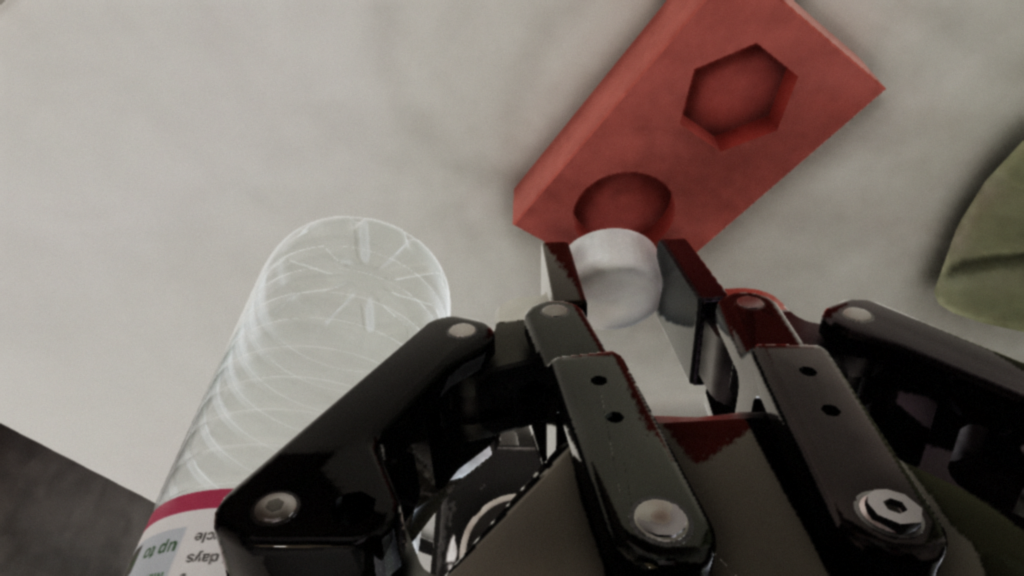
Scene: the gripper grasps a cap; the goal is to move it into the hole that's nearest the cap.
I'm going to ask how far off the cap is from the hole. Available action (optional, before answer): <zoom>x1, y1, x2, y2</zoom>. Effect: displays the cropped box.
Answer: <zoom>510, 100, 740, 330</zoom>
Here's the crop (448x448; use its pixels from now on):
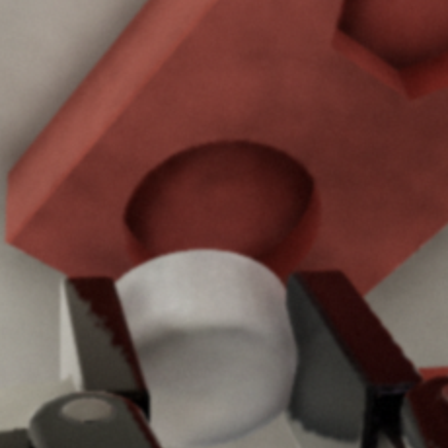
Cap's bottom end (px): (191, 321)
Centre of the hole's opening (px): (221, 223)
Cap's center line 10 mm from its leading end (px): (199, 374)
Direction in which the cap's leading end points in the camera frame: [-0.01, -0.74, 0.67]
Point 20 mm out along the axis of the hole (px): (236, 314)
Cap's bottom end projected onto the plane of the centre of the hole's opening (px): (182, 253)
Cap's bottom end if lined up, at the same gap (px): (232, 291)
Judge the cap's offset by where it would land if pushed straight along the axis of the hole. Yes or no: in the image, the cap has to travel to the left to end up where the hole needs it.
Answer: No
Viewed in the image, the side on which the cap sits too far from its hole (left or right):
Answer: Left
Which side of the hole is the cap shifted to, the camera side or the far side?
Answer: The far side, 4.4 mm.
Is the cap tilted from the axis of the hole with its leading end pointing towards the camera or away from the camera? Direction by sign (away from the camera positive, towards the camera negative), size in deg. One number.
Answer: -4
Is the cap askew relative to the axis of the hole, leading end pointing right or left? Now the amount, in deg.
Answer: 1 degree left
